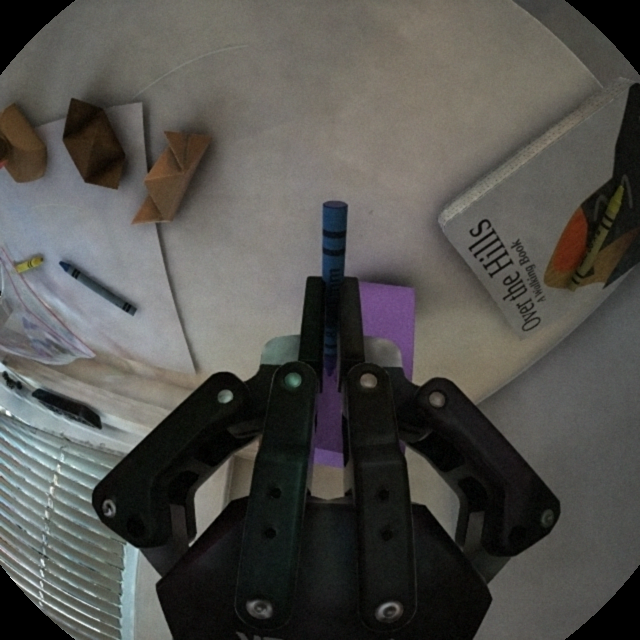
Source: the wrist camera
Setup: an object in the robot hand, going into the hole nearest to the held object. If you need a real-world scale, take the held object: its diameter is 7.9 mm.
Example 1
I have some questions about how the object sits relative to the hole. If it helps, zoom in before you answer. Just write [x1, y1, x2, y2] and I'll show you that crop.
[270, 320, 370, 420]
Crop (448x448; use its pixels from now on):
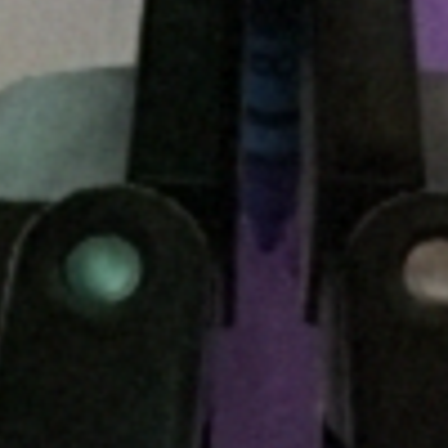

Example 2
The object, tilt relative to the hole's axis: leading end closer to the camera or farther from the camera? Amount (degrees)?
8° closer

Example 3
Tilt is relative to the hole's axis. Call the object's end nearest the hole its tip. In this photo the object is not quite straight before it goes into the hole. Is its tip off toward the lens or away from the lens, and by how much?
Toward the lens, 8°

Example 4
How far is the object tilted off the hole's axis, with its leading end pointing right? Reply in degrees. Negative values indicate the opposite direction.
-5

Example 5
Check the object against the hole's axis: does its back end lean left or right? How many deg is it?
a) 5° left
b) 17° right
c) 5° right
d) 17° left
c

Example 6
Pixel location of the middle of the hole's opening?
(320, 252)

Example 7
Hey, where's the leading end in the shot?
(266, 247)

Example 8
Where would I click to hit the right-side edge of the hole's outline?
(360, 249)

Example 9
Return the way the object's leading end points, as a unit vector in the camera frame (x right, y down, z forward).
[0.00, 0.75, 0.67]

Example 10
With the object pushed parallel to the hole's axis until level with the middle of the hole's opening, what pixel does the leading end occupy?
(267, 258)

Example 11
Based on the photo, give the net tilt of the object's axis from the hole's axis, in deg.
9
